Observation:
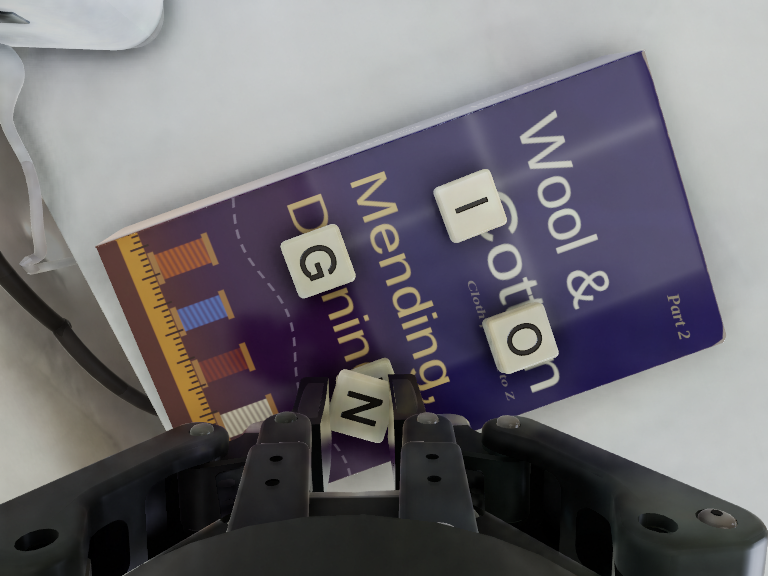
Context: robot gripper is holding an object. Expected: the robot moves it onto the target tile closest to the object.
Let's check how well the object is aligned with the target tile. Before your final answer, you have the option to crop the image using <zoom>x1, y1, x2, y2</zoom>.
<zoom>280, 320, 430, 470</zoom>
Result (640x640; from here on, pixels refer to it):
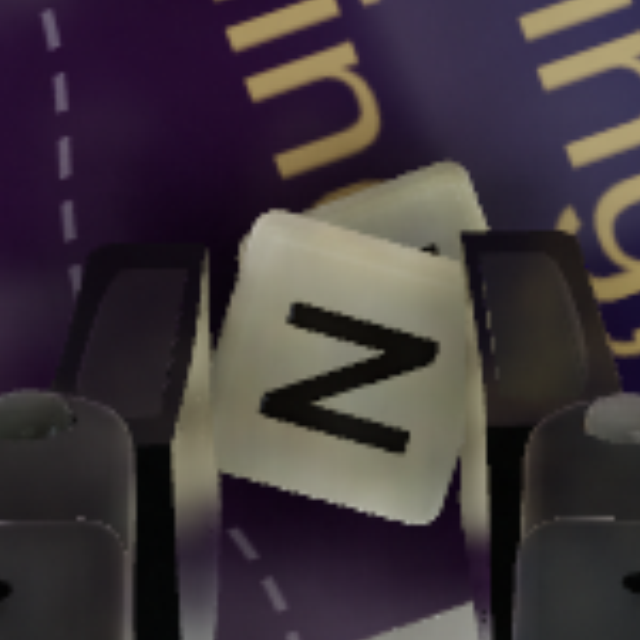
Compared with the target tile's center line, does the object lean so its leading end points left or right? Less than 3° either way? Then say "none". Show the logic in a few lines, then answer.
Leading end at (347, 359)
10 mm back along its center line: (348, 407)
If it were straight, that would be at (347, 405)
The difference has a component of 0.1 px right
At about 14.24 px/mm, that's 0.1 / 14.24 = 0.0 mm
Its tail end leans asin(0.0 / 10) = 0° that way
Final answer: none
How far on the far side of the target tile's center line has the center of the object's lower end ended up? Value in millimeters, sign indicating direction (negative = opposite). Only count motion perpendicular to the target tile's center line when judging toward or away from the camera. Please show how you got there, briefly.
Leading end at (347, 359), target tile at (389, 321)
Gap along the axis ≈ 10.0 mm
Pushed straight on, it lands at (347, 317)
Its miss has a component of 5.6 px towards the camera
Scale that way ≈ 12.36 px/mm
Offset = 5.6 / 12.36 = 0.5 mm
Final answer: -0.5
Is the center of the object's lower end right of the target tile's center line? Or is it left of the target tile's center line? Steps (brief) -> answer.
Leading end at (347, 359), target tile at (389, 321)
Gap along the axis ≈ 10.0 mm
Pushed straight on, it lands at (347, 317)
Its miss has a component of 42.1 px left
Scale that way ≈ 12.78 px/mm
Offset = 42.1 / 12.78 = 3.3 mm
Final answer: Left
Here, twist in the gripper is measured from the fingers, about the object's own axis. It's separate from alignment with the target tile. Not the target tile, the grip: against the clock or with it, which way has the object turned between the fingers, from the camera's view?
with
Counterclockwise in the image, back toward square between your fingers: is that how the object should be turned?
Yes
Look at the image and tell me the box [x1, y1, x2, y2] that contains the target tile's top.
[229, 165, 547, 475]
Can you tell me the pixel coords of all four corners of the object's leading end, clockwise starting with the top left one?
(260, 202), (509, 274), (432, 511), (186, 443)
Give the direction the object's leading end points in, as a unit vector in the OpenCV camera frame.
[-0.04, -0.14, 0.99]
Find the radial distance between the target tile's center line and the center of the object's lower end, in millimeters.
3.3 mm
